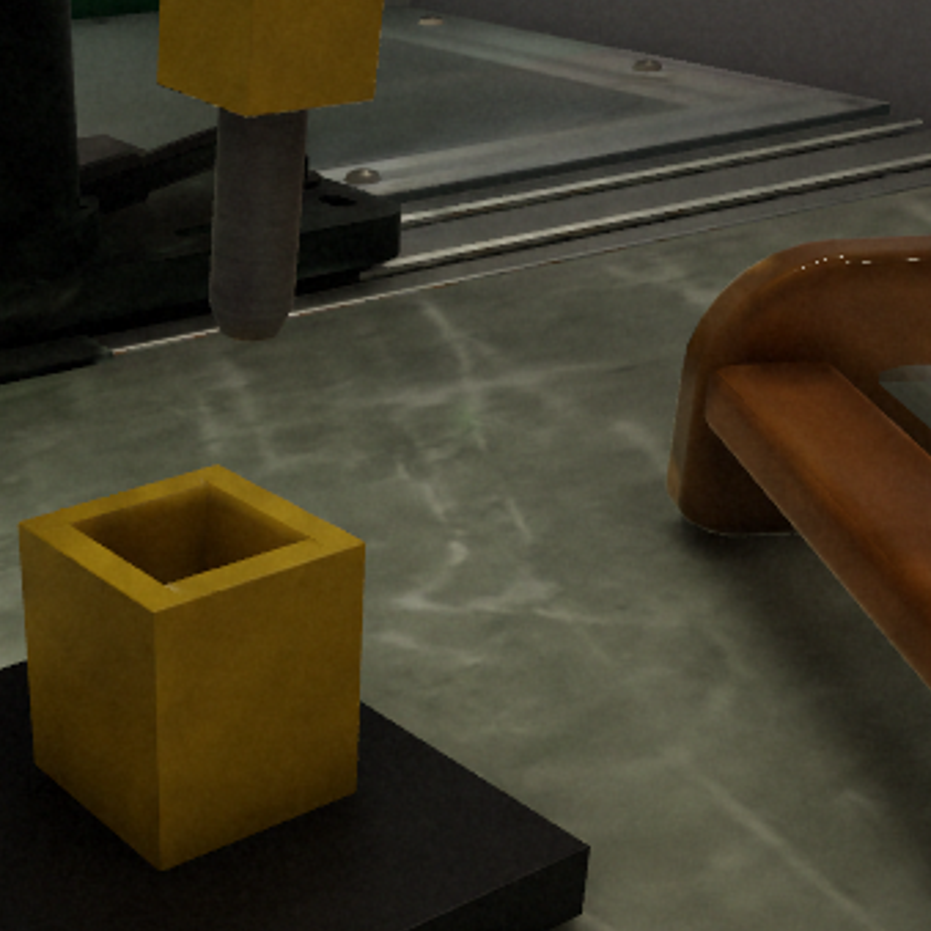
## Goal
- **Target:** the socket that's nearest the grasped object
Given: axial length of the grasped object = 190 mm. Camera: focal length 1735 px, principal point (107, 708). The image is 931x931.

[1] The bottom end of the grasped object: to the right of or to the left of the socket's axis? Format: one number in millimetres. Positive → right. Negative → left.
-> +6.2

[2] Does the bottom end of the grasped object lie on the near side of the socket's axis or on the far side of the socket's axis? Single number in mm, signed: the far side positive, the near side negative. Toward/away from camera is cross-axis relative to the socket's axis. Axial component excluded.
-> -2.4

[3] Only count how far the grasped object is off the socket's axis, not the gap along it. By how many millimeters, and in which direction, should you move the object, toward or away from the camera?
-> 2.4 mm away from the camera

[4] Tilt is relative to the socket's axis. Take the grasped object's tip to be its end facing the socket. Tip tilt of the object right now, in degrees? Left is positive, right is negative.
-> +3°

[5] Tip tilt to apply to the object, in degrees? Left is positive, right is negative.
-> -3°

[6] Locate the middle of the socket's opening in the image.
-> (188, 531)

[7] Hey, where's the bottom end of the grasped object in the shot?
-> (249, 332)

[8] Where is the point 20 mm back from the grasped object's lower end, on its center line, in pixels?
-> (263, 116)

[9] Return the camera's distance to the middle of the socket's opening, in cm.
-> 18.0 cm

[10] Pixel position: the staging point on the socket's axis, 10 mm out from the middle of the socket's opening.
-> (186, 439)

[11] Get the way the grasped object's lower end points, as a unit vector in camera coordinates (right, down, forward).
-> [-0.02, 0.85, 0.53]

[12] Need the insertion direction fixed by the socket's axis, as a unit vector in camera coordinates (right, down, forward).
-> [0.04, 0.86, 0.50]

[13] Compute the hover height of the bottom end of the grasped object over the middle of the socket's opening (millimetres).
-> 21.7 mm

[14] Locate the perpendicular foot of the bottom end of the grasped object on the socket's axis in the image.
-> (184, 326)

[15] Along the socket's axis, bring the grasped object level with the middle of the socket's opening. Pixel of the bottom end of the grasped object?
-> (249, 539)

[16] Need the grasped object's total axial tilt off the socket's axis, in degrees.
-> 4°
